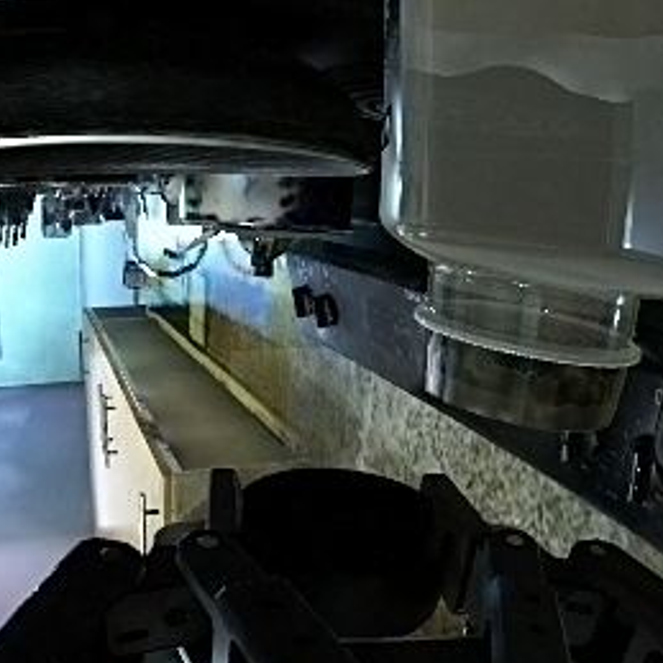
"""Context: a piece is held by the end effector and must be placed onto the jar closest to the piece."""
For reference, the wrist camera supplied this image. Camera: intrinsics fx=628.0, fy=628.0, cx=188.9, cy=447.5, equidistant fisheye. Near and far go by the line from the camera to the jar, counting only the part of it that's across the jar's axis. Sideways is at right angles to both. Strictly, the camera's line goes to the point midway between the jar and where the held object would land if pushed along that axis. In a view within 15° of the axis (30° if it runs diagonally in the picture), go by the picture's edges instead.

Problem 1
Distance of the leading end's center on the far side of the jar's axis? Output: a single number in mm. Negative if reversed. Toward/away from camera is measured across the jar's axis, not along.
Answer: -18.0
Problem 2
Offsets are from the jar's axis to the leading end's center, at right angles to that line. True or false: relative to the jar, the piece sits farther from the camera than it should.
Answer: False
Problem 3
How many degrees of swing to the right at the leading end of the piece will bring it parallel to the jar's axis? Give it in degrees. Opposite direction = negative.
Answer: 0
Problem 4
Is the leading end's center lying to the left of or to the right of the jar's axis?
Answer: Left
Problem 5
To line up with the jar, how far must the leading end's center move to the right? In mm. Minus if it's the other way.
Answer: +36.9
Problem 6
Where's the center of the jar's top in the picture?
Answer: (517, 394)
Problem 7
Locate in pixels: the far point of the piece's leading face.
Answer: (363, 471)
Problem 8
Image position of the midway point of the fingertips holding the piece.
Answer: (327, 502)
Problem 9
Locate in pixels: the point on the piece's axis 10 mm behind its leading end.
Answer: (339, 549)
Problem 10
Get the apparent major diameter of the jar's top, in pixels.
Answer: 195
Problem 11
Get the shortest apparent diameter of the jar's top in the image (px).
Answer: 53
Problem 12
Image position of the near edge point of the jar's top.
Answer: (525, 428)
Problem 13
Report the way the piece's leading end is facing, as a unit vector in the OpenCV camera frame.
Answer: [0.02, -0.92, -0.38]
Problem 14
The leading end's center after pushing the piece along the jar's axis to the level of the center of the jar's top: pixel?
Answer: (359, 390)
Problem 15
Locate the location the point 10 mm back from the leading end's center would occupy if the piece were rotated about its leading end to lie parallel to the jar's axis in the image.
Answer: (339, 548)
